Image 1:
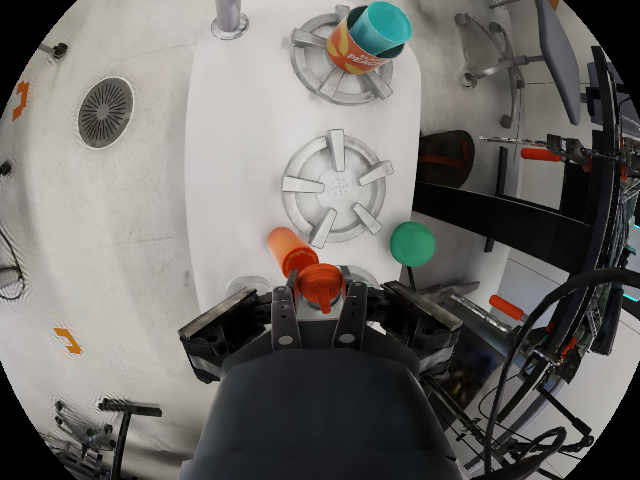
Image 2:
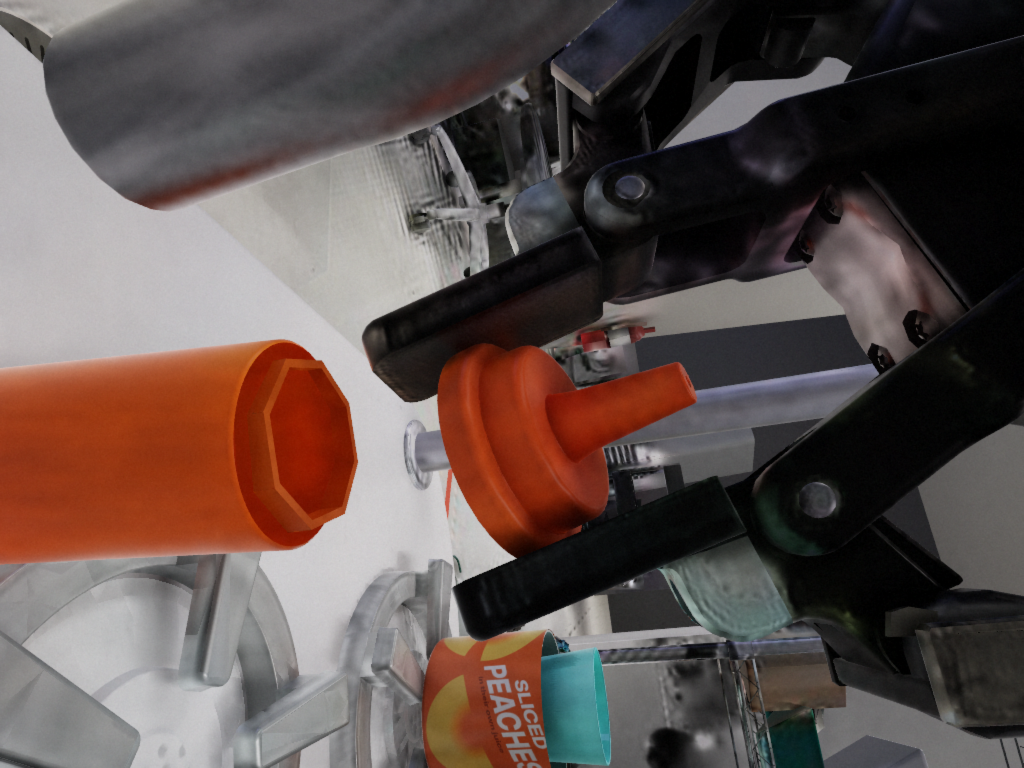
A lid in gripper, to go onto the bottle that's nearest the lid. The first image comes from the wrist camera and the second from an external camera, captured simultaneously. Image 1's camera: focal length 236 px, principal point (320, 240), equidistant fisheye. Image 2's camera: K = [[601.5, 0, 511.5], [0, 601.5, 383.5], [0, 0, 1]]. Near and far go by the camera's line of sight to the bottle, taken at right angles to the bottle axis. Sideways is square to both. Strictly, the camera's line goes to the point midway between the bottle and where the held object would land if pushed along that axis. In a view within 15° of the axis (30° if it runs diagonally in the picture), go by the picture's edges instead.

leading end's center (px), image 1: (319, 279)
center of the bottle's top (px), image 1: (302, 267)
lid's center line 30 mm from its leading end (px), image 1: (323, 311)
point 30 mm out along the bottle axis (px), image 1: (311, 283)
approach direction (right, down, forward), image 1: [-0.31, -0.32, 0.90]
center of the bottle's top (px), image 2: (317, 441)
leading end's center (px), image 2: (502, 454)
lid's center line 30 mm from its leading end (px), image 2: (677, 372)
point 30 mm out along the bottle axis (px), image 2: (489, 414)
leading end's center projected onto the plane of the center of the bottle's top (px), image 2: (325, 479)
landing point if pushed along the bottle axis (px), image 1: (308, 263)

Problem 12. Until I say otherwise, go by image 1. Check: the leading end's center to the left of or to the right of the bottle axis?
right

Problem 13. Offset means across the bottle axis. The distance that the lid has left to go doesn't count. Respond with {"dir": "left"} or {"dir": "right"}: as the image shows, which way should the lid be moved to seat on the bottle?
{"dir": "left"}

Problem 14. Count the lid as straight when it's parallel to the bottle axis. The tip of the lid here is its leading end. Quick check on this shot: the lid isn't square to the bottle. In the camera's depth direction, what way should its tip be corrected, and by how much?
Away from the camera, 10°

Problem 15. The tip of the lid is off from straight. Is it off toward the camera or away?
toward

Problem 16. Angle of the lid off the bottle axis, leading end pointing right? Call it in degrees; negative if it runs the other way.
18

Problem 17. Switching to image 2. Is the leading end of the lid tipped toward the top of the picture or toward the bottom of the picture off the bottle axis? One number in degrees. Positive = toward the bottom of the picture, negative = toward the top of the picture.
16

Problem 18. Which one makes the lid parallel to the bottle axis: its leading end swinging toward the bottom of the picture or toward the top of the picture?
up
